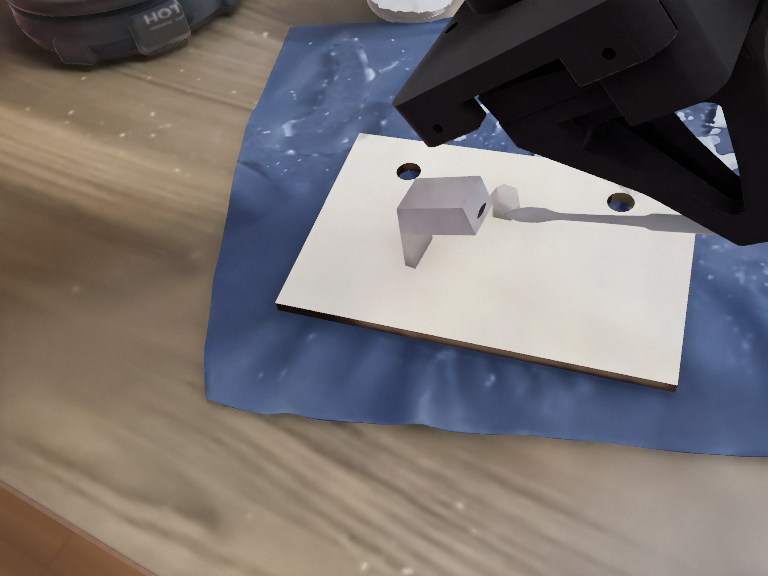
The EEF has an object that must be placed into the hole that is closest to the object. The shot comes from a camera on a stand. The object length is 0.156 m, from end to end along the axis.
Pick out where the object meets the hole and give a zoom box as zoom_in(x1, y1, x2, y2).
zoom_in(460, 150, 600, 290)
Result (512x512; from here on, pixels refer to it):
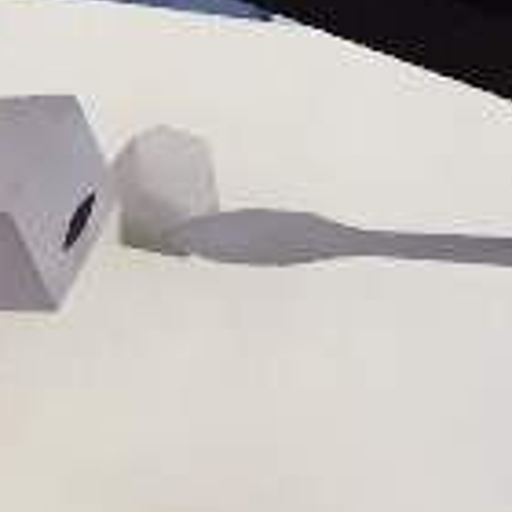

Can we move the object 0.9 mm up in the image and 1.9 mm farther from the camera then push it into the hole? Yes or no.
No. Swing the object's tail end 4° up in the image and 2° closer to the camera, pivoting on its leading end. Then make that move, and push it straight in.
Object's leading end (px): (157, 230)
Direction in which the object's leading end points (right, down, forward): [-0.82, -0.12, 0.57]
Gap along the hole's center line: 9.6 mm
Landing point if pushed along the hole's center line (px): (68, 231)
